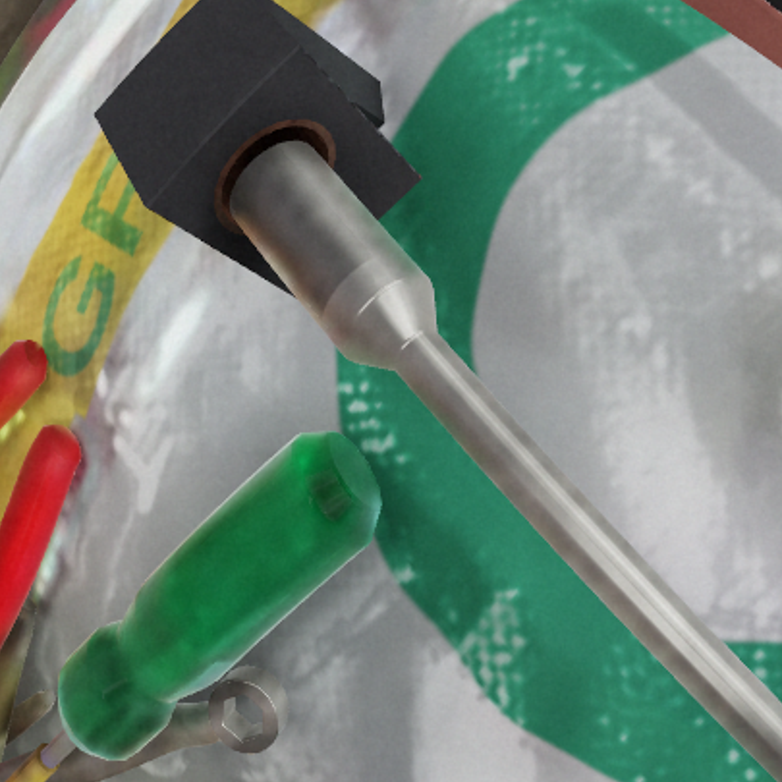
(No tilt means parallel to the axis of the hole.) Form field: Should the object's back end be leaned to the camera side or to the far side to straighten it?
The back end should be leaned 6° to the camera side.
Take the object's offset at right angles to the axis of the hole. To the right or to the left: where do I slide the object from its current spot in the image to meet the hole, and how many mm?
To the right, 0.8 mm
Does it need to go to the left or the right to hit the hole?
right
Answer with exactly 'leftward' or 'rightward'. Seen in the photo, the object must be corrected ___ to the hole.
rightward
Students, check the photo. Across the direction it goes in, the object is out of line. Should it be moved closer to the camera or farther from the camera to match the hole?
Farther
